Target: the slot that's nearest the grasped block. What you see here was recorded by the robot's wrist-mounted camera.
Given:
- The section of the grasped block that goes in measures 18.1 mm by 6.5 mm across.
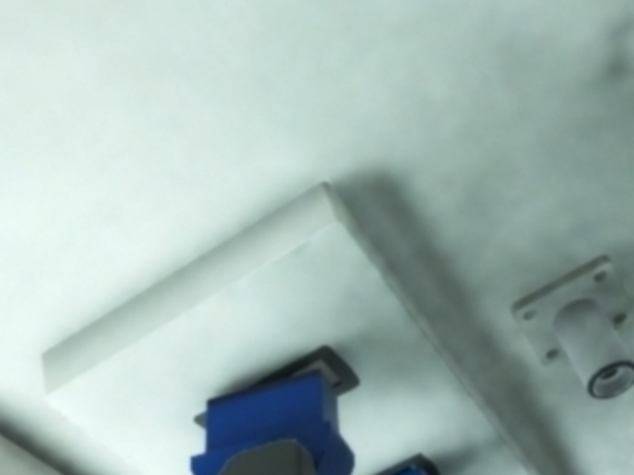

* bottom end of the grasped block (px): x=271, y=396
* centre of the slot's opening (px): x=278, y=400
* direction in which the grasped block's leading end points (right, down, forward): [-0.03, -0.81, 0.58]
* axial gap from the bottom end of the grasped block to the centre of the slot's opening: 0.003 m
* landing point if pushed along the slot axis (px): x=267, y=380

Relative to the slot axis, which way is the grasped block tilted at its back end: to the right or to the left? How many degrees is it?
left, 12 degrees

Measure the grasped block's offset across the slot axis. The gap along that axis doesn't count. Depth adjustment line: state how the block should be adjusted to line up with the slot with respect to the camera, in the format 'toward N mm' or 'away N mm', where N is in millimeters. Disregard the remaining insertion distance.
away 5 mm

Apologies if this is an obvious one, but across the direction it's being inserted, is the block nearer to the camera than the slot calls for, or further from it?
nearer

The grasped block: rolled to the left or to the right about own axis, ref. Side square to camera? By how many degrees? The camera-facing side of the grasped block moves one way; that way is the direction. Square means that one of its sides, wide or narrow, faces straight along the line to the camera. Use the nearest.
left, 24 degrees

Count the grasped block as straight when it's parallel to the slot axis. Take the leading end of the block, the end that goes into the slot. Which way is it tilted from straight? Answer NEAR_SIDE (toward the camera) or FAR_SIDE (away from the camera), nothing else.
NEAR_SIDE

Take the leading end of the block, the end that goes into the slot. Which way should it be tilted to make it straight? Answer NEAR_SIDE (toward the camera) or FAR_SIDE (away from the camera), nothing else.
FAR_SIDE

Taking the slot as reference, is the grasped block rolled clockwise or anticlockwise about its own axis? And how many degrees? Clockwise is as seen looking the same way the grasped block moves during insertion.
clockwise, 6 degrees
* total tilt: 12 degrees
